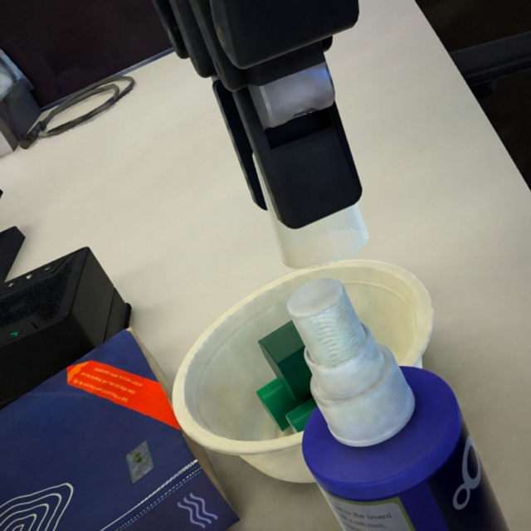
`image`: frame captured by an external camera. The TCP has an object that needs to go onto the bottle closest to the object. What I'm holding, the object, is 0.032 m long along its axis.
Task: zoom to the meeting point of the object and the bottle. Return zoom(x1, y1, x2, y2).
zoom(250, 170, 420, 340)
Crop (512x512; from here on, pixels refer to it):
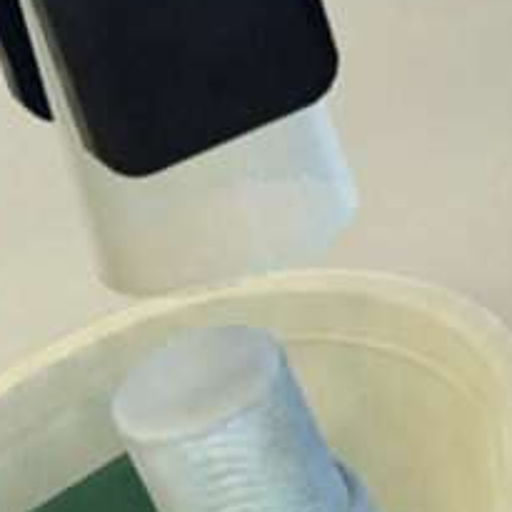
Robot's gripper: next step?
Swing the object's top 7° left and 7° toward the camera, pivoting on its lower end. Shift the object 8.5 mm left. Then slide it straight on.
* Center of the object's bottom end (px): [226, 235]
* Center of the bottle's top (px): [193, 377]
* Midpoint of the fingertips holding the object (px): [181, 95]
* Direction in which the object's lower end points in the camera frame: [0.31, 0.88, 0.35]
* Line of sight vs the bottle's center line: 59°
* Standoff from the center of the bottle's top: 11.6 mm
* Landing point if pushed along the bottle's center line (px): [273, 334]
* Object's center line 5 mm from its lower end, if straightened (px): [206, 191]
